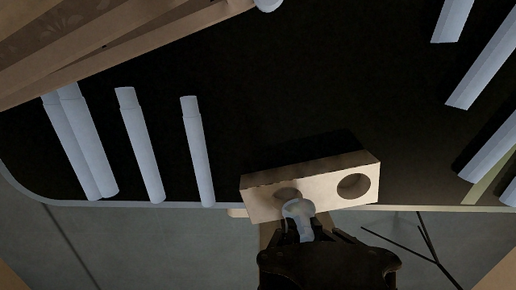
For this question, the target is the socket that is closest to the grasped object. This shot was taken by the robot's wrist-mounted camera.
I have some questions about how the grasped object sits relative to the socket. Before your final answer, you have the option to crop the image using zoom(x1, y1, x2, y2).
zoom(230, 160, 330, 260)
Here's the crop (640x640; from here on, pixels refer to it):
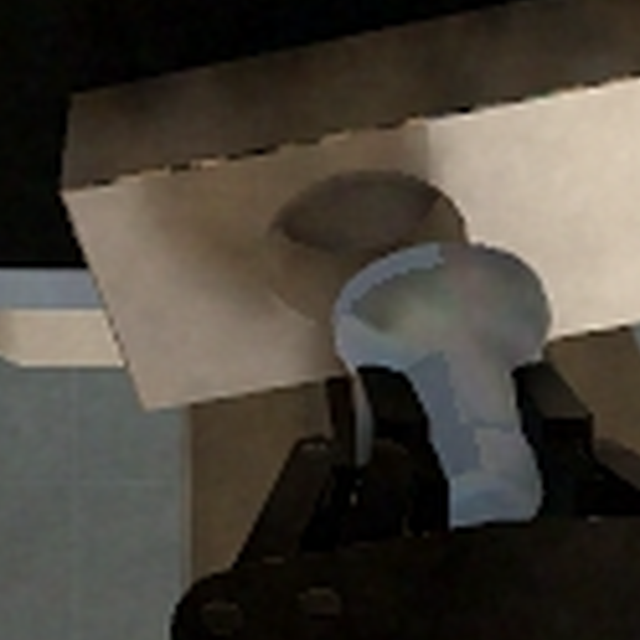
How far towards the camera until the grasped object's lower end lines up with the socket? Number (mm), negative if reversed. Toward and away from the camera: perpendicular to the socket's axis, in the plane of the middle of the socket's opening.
0.0
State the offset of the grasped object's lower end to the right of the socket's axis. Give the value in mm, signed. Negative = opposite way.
9.9
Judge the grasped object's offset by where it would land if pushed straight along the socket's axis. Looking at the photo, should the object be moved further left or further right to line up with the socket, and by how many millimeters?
Further left, 9.9 mm
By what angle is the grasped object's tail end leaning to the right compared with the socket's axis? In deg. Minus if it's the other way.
-2
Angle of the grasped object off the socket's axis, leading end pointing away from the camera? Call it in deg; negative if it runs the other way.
-8
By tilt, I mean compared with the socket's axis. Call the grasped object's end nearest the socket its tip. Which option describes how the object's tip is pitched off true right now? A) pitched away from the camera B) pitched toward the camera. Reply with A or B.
B
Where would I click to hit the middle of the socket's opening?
[364, 251]
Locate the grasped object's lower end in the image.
[438, 311]
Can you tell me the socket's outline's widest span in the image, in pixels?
208
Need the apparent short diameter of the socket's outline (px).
156
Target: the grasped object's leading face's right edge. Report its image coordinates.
[545, 292]
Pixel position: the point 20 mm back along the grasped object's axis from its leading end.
[464, 424]
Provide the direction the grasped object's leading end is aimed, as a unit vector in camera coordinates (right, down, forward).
[-0.02, -0.57, 0.82]
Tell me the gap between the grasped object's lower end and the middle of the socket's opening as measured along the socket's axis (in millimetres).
16.6
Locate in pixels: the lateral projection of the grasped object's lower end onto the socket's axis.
[380, 323]
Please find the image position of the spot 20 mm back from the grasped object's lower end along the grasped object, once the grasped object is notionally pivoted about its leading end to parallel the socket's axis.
[466, 411]
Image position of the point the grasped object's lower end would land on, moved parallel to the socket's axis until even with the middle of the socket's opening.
[419, 240]
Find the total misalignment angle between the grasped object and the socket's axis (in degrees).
9
